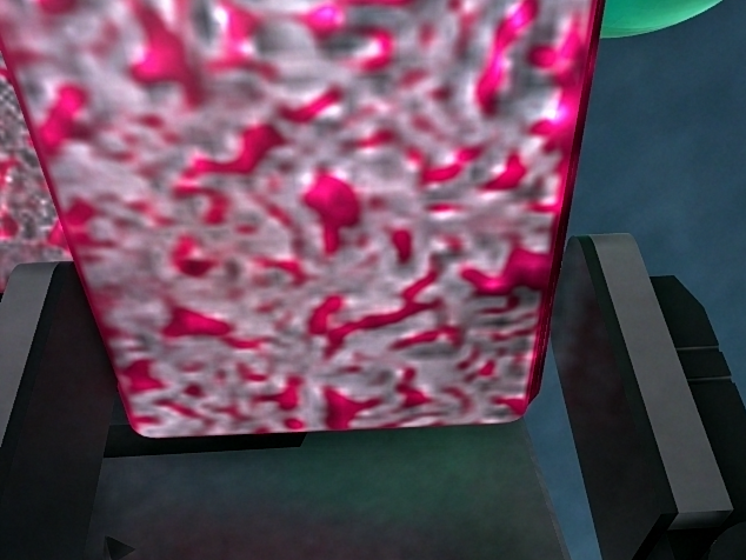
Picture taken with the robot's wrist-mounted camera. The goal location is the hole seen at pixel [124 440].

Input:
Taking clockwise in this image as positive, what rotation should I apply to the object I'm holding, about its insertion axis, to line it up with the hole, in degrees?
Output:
-6°

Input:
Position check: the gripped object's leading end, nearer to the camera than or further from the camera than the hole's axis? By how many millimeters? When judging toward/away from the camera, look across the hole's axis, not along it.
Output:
Nearer, 7.3 mm

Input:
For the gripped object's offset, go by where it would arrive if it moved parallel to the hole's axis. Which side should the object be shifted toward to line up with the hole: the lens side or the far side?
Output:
the far side

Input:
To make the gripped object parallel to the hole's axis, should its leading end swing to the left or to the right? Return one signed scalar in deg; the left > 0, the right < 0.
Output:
8

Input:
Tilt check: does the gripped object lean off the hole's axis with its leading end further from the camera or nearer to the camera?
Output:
Nearer

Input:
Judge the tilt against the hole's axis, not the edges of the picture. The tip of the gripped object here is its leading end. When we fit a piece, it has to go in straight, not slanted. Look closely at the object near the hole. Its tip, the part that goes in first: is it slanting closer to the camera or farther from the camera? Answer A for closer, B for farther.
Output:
A

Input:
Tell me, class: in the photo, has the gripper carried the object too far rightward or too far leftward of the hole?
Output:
It has carried it too far rightward.

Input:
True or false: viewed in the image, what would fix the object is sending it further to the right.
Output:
False
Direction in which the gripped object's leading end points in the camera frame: [0.02, 0.76, 0.64]
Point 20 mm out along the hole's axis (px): [110, 364]
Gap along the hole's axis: 13.1 mm
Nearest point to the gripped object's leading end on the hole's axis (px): [115, 392]
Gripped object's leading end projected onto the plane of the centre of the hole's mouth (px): [334, 468]
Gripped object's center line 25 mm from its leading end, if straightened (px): [361, 315]
